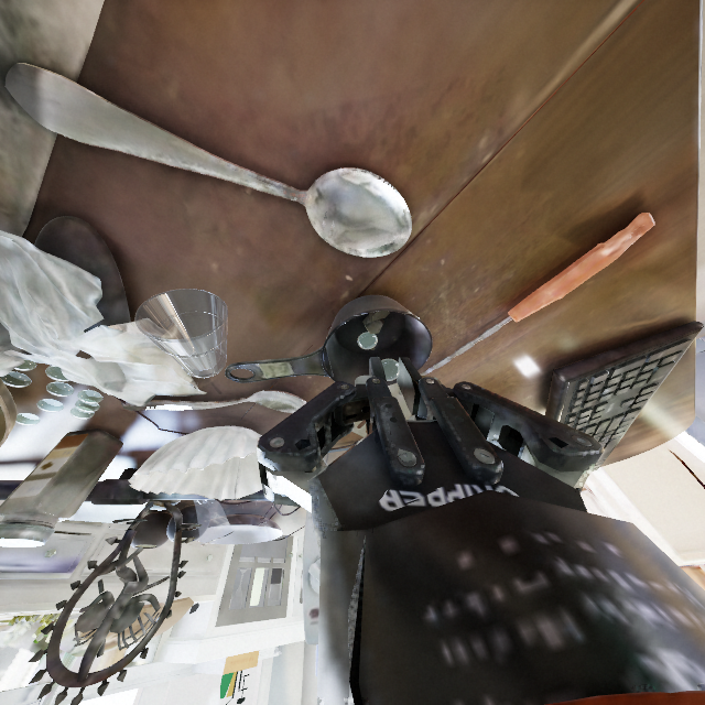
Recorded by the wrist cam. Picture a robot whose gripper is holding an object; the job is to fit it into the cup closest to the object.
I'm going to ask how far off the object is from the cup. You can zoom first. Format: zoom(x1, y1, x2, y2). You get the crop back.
zoom(300, 260, 510, 470)
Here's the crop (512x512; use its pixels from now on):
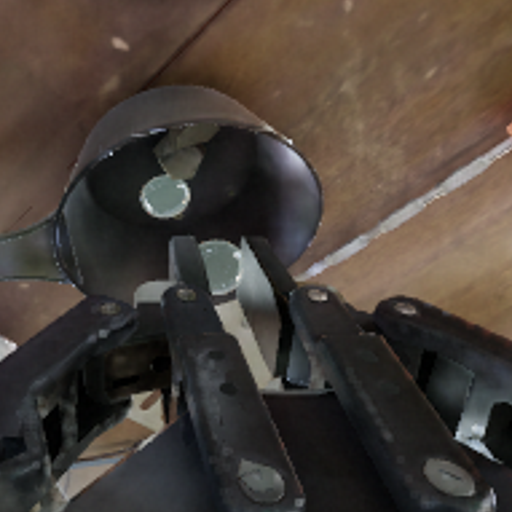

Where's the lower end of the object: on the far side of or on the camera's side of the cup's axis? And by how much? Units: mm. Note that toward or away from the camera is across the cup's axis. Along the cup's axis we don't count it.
far side, 5.0 mm

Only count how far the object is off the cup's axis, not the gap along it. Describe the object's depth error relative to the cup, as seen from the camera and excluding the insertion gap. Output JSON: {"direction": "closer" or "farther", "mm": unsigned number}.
{"direction": "farther", "mm": 5.0}

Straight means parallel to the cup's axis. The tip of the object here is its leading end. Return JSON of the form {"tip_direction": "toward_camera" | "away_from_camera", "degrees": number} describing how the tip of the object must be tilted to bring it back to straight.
{"tip_direction": "toward_camera", "degrees": 13.7}

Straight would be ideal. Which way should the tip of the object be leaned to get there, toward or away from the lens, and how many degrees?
Toward the lens, 13.7°

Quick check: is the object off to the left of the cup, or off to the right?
It's off to the right.

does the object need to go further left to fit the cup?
yes

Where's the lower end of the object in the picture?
(213, 262)

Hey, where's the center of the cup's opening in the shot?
(189, 234)

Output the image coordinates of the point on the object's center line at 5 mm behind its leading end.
(215, 270)

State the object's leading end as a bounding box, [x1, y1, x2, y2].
[185, 237, 241, 285]

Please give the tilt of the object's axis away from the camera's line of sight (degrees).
33.5°

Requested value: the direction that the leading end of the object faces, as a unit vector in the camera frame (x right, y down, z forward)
[-0.01, -0.48, 0.88]

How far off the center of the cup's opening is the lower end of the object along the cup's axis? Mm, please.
10.1 mm

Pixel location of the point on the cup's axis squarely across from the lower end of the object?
(194, 255)

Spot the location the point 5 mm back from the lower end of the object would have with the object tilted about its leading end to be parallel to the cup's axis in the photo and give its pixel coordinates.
(216, 273)

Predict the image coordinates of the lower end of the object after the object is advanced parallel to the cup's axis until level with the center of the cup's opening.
(207, 240)
